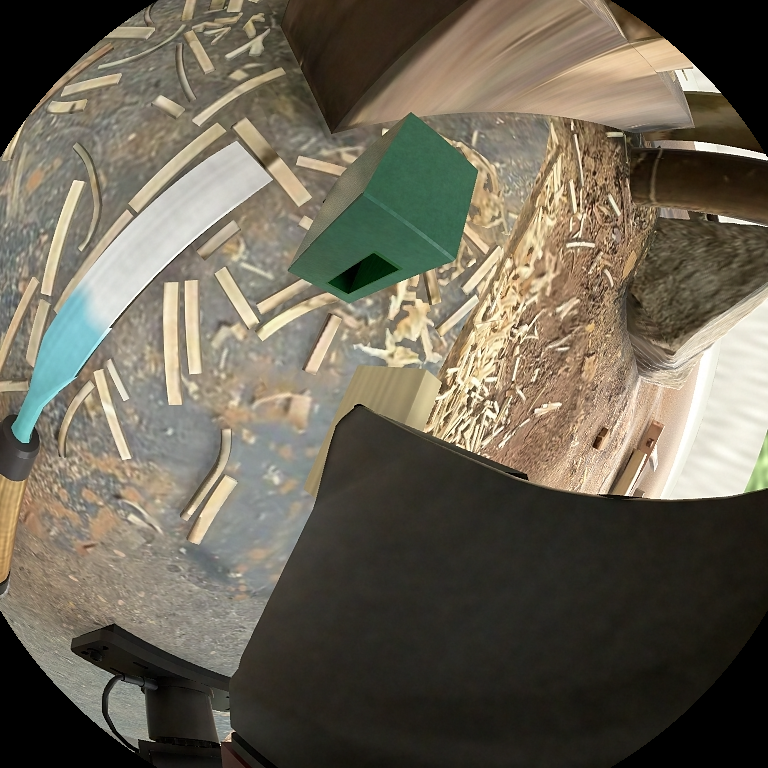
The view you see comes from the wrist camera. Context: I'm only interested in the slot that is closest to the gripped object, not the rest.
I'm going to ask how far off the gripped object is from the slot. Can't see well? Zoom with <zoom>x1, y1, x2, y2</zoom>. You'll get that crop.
<zoom>300, 150, 580, 430</zoom>
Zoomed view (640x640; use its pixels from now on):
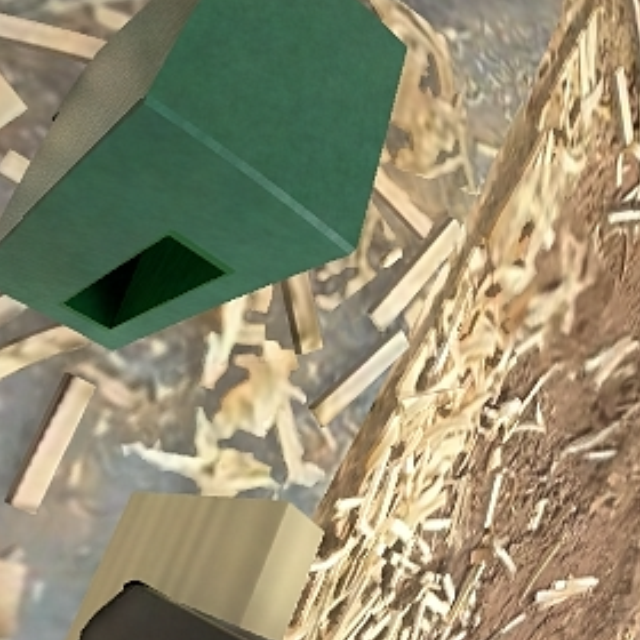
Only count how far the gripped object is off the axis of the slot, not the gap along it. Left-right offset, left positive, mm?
-20.4 mm
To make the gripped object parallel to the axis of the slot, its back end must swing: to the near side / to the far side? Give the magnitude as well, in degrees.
far side, 3.7°
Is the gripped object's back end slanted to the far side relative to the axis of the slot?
no
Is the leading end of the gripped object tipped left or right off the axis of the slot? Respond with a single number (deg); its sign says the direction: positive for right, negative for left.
5.5
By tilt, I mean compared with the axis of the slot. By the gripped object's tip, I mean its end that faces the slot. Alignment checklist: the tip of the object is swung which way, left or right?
right
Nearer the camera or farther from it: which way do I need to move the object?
Nearer the camera.
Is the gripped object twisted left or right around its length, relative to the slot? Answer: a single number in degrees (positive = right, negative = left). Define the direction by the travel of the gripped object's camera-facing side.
8.5
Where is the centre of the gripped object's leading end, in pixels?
[220, 508]
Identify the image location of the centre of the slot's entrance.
[134, 289]
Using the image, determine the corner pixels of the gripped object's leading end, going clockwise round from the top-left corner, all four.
[131, 490], [288, 499], [326, 531], [169, 516]
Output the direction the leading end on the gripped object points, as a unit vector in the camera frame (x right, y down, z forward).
[0.39, -0.89, 0.24]
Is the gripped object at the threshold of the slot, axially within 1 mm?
no
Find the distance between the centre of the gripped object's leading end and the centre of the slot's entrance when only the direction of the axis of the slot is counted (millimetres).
23.5 mm
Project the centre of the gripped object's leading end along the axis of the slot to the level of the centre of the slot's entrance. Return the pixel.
[269, 354]
